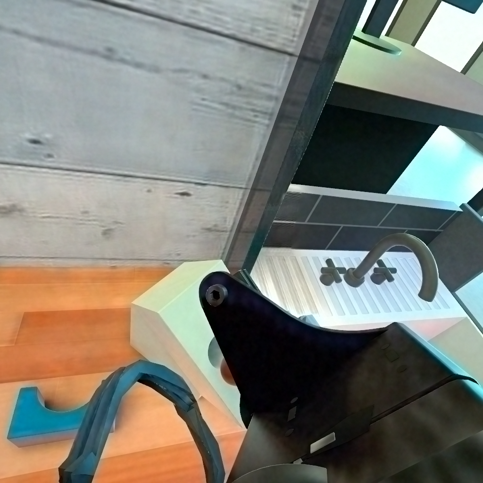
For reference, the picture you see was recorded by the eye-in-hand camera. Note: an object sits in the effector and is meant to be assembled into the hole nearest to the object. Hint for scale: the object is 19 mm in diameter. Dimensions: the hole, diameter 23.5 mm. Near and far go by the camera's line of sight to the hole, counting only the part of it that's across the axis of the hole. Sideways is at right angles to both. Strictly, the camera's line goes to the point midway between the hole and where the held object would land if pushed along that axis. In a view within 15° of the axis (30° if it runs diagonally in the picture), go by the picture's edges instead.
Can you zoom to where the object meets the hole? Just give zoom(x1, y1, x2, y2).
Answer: zoom(160, 300, 270, 410)
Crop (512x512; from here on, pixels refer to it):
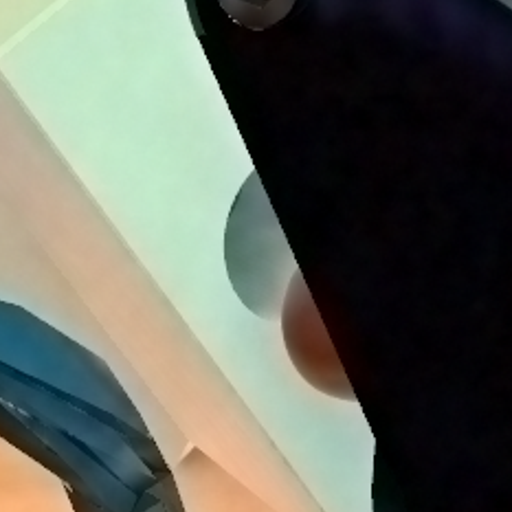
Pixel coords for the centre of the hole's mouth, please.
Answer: (302, 232)
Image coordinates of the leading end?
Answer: (323, 321)
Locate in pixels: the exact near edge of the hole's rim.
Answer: (234, 198)
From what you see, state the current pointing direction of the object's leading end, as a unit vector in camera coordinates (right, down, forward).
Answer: [-0.73, 0.36, 0.59]
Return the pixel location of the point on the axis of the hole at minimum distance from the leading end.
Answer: (354, 255)
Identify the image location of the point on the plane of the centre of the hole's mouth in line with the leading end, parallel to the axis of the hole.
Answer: (272, 294)
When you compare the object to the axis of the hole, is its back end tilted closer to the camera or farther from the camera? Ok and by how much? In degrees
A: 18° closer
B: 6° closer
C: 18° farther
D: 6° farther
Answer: D
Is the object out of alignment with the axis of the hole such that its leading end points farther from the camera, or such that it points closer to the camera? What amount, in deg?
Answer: closer, 6°
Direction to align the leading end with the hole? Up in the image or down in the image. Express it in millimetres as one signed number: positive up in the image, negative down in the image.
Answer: 9
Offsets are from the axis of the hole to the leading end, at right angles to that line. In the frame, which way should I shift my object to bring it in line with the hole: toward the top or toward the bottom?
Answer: top
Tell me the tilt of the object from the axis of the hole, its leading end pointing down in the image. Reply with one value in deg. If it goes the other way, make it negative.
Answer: 23
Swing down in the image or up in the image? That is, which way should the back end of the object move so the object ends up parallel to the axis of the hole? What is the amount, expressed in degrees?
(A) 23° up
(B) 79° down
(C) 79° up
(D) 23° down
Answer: D
